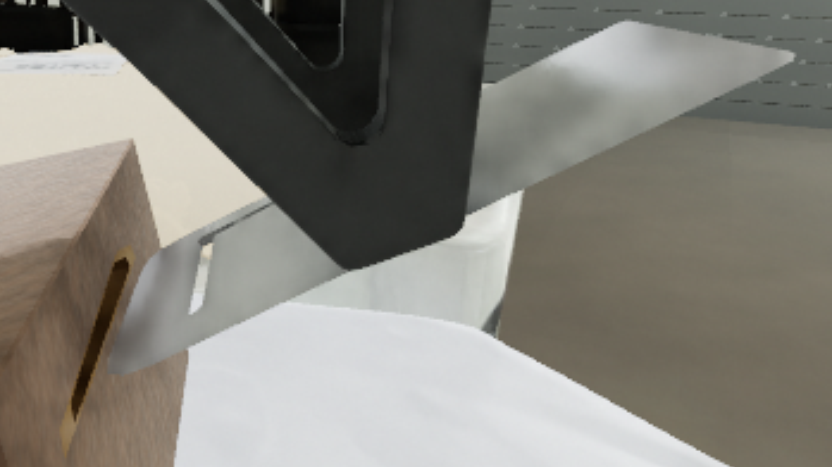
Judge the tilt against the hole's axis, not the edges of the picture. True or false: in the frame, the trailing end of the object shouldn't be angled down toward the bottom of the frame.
False
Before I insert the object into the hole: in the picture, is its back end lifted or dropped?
Lifted
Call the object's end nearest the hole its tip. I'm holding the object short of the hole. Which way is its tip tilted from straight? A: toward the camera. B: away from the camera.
B
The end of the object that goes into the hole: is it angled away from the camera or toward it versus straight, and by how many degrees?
Away from the camera, 7°
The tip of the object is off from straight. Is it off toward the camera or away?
away
